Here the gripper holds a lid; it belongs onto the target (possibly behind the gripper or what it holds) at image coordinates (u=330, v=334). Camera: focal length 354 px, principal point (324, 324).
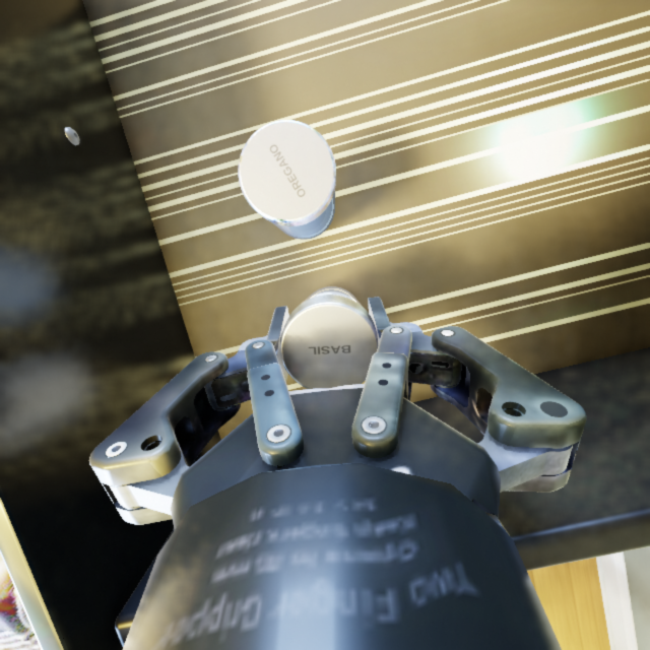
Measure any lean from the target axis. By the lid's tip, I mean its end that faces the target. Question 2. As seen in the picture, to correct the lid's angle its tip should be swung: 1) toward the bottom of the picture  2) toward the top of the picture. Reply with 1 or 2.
1
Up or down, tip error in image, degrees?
Up 12°
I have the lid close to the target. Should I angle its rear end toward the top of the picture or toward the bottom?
Top
